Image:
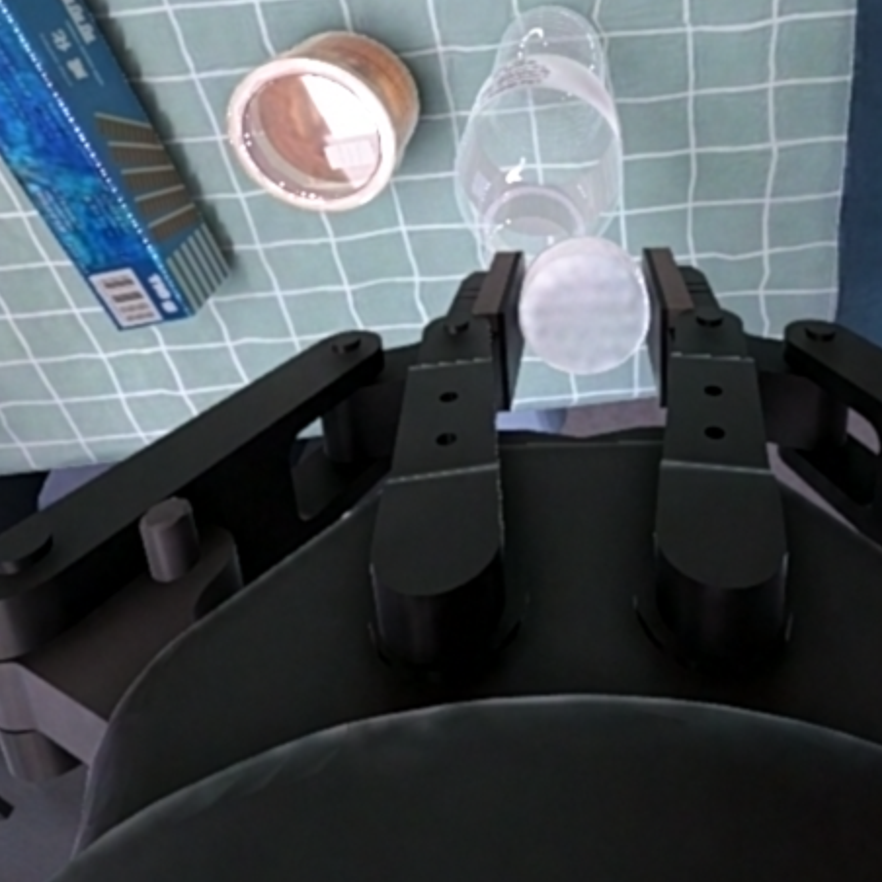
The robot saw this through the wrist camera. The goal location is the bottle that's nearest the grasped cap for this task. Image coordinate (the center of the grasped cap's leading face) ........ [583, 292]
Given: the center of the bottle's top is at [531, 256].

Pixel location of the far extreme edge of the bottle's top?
[530, 294]

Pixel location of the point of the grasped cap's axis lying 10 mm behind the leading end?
[584, 310]

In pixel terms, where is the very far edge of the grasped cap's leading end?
[580, 348]

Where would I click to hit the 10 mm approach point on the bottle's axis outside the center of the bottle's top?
[529, 277]

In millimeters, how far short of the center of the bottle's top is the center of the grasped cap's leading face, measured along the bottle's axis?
22 mm

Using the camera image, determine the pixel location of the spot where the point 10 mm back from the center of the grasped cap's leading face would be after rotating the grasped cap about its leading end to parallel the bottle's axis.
[584, 318]

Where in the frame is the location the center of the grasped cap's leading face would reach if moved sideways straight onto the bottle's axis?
[526, 306]

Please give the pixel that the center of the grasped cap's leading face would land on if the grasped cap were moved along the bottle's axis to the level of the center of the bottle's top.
[582, 244]

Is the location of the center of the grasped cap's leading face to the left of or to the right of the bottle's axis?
Right

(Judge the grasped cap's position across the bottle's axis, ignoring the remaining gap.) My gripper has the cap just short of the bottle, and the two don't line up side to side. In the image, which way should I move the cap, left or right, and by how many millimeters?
Left, 14 mm

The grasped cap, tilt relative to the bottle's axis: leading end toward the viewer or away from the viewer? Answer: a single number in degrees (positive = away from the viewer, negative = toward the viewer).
13.0

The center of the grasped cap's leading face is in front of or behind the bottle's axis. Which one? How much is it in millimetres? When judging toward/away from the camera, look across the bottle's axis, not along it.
In front, 5 mm

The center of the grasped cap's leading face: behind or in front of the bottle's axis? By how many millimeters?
In front, 5 mm
